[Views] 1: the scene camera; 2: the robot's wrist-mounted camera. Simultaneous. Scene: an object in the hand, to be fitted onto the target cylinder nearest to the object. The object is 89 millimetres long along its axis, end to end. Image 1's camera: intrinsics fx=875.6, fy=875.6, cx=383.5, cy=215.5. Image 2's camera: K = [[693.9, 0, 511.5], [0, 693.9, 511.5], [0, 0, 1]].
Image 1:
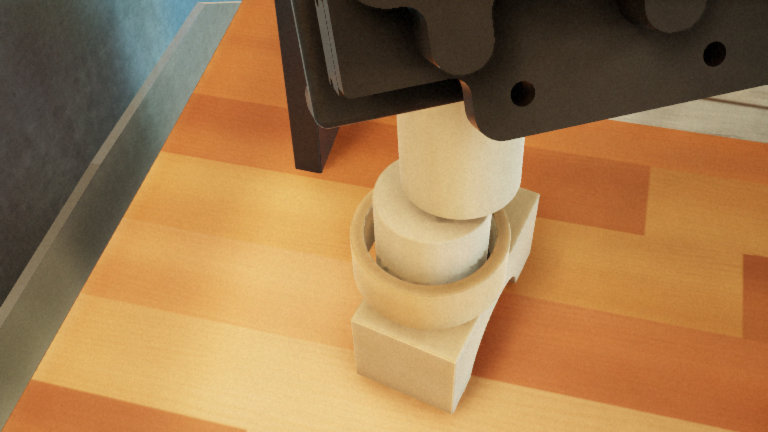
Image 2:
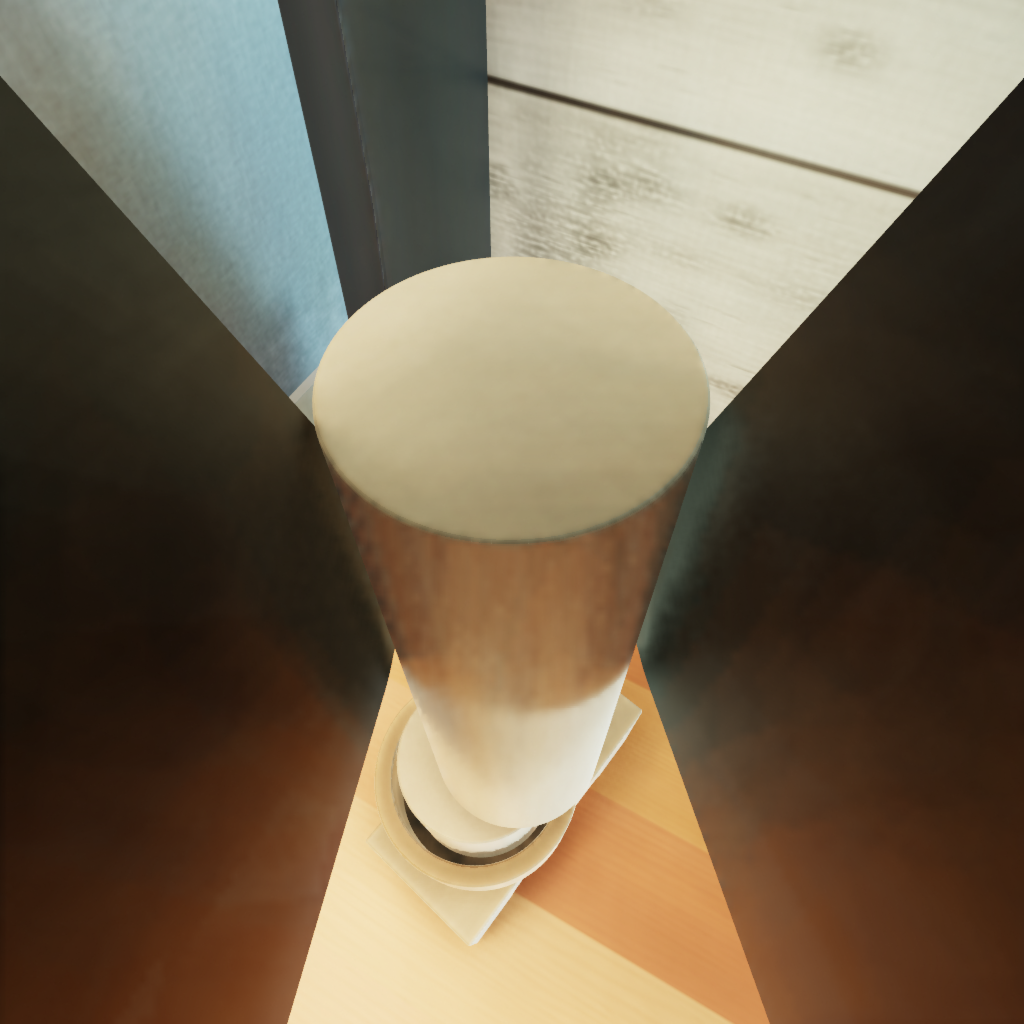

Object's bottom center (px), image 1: (460, 175)
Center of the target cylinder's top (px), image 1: (432, 194)
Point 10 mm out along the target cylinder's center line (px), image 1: (433, 166)
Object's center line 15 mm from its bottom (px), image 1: (461, 129)
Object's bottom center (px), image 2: (517, 741)
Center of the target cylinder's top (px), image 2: (476, 755)
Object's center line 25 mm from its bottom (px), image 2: (516, 691)
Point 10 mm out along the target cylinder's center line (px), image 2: (473, 743)
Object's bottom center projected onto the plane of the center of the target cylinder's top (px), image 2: (517, 744)
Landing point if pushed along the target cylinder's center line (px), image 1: (459, 182)
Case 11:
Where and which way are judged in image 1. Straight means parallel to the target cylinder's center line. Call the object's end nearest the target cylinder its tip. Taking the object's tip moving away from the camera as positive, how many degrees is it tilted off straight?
-4°
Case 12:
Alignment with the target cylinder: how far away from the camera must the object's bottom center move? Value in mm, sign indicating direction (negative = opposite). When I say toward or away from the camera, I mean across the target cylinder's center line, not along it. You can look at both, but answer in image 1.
-4
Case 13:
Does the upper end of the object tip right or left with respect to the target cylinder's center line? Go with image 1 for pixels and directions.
Left
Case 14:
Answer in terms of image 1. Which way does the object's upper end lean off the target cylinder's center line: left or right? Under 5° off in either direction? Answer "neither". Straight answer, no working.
neither
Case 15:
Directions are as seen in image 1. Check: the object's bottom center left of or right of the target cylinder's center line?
Right
